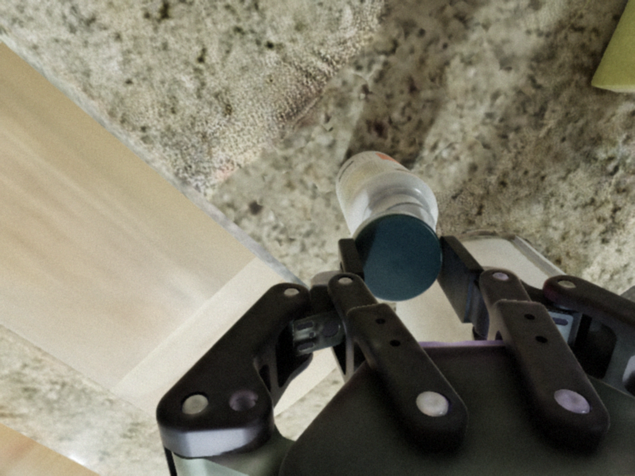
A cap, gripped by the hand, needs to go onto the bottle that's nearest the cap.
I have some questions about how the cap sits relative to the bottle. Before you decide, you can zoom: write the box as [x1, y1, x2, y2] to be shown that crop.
[290, 130, 470, 310]
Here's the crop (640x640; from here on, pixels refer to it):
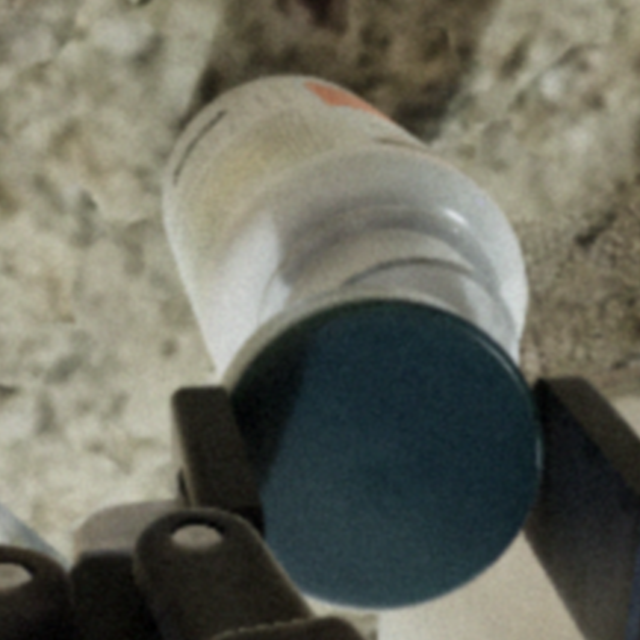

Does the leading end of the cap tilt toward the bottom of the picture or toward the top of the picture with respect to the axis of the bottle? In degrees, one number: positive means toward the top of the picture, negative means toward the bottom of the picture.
-9

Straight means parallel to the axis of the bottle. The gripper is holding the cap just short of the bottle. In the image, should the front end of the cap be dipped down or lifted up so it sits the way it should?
up

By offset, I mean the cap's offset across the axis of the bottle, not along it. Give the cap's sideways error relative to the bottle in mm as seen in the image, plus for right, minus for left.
-9.5 mm

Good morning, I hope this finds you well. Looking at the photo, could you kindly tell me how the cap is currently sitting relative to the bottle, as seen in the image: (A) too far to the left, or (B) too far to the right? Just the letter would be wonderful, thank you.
A

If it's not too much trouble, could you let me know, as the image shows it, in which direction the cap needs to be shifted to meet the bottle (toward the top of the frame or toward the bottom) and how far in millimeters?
Toward the top of the frame, 4.2 mm

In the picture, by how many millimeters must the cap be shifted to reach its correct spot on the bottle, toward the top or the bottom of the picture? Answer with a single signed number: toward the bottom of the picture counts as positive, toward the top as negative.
-4.2 mm

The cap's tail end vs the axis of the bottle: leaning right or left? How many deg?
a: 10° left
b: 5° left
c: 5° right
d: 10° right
b

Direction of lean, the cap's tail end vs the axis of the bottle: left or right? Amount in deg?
left, 5°

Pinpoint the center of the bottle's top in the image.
[407, 364]

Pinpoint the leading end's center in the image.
[362, 434]

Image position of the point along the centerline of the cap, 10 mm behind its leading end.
[375, 455]

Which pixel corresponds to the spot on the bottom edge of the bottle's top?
[398, 467]

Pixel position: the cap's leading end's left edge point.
[208, 434]

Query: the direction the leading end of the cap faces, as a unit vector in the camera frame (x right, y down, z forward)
[0.03, -0.22, 0.97]

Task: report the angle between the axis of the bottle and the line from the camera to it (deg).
26°

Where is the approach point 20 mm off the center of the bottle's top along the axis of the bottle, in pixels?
[449, 420]

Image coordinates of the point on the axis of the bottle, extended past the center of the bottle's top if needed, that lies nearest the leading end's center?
[437, 404]

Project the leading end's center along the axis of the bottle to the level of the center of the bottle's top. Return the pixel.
[338, 393]
